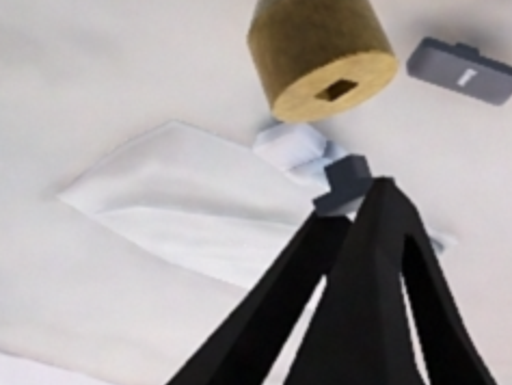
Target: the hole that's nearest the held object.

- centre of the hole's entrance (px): [336, 90]
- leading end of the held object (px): [344, 161]
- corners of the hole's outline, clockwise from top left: [311, 97], [341, 78], [360, 83], [332, 102]
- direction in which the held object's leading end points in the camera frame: [-0.31, -0.87, 0.38]
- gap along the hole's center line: 15.9 mm
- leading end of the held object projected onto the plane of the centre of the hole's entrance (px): [322, 106]
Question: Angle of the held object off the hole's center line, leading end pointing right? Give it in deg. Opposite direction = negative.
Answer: 3.1
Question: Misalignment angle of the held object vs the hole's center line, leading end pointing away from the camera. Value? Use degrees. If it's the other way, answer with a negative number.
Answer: -3.4
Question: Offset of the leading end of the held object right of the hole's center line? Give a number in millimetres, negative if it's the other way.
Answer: -5.0
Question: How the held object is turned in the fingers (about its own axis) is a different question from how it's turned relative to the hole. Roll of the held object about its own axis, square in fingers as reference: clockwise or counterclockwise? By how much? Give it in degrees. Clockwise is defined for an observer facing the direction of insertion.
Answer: Hard to tell from this view: somewhere between 27.0° clockwise and 3.0° counterclockwise. I'd look again from closer, or from another side.
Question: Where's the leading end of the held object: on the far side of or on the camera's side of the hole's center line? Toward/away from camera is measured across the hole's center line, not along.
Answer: far side
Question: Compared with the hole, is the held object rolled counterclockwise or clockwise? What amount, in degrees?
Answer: Can't tell exactly from this view: somewhere between 16.0° clockwise and 14.0° counterclockwise. A closer look or another angle would help.
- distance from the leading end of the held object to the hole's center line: 8.4 mm
